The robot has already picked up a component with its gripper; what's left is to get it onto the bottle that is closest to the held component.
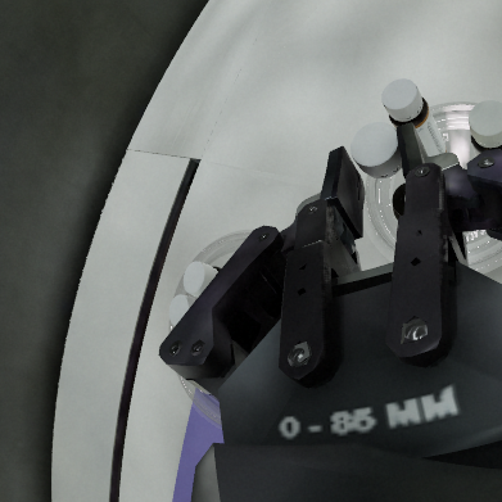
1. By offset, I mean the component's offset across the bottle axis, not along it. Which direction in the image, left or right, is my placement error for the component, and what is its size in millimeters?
Left, 3.2 mm
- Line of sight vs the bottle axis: 26°
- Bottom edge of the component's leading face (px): [383, 179]
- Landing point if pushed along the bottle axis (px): [402, 182]
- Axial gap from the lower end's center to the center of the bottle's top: 0.0288 m

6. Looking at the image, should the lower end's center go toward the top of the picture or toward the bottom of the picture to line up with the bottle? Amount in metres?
Down, 0.0094 m

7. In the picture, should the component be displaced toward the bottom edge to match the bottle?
Yes
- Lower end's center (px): [383, 157]
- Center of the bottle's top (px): [409, 198]
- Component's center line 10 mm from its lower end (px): [376, 147]
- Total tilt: 2°
